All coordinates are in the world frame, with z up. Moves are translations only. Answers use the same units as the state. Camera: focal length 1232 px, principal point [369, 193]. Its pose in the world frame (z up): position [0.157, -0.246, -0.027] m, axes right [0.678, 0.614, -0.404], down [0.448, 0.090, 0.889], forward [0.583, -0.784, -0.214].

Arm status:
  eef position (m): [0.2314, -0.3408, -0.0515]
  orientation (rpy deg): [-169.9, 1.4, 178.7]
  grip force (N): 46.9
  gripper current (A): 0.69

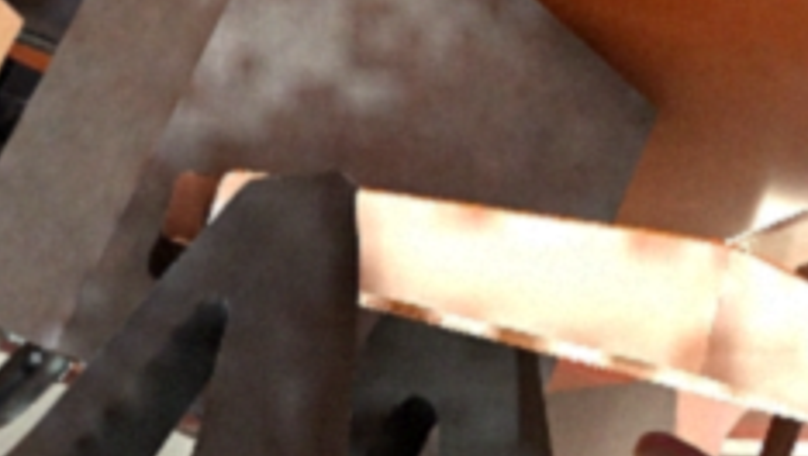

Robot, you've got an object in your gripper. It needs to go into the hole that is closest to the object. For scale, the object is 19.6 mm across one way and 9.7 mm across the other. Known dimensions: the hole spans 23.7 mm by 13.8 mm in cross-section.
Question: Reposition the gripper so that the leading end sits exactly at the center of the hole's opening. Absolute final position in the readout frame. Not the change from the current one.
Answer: [0.2377, -0.3447, -0.0490]
